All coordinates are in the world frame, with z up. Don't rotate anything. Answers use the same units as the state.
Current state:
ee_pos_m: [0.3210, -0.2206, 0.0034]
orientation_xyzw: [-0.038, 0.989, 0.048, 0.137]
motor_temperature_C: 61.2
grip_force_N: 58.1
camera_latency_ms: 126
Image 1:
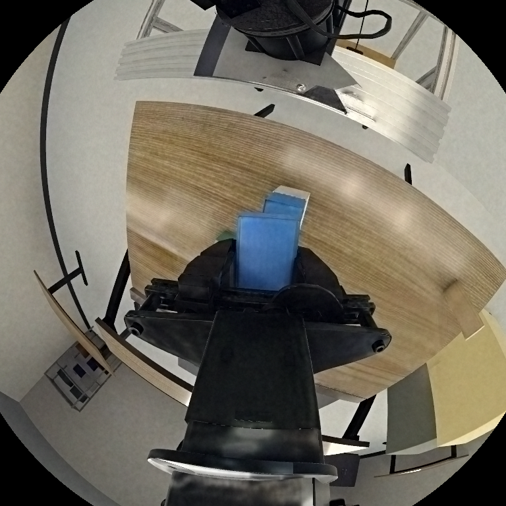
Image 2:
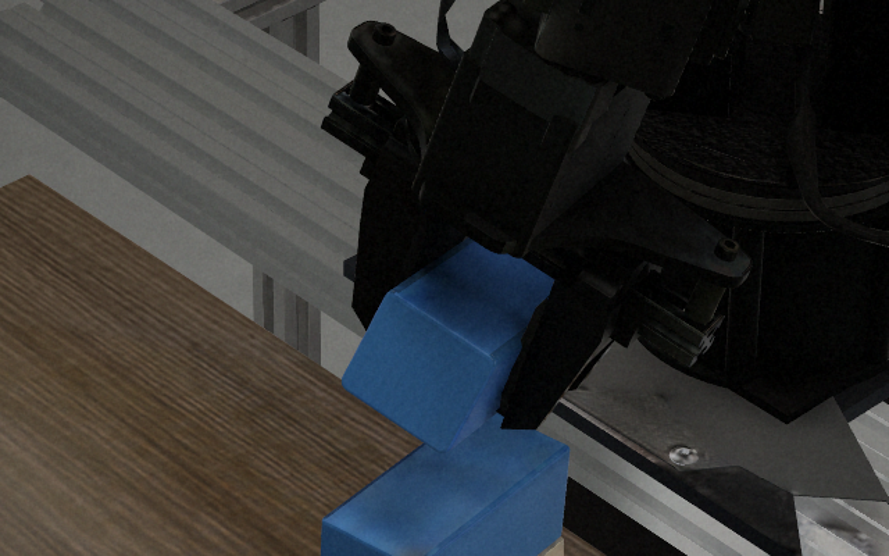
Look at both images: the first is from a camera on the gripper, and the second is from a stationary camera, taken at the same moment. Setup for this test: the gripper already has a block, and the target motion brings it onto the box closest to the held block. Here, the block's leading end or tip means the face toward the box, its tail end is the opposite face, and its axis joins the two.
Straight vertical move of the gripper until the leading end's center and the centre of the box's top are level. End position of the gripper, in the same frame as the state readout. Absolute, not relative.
[0.3210, -0.2206, -0.0278]
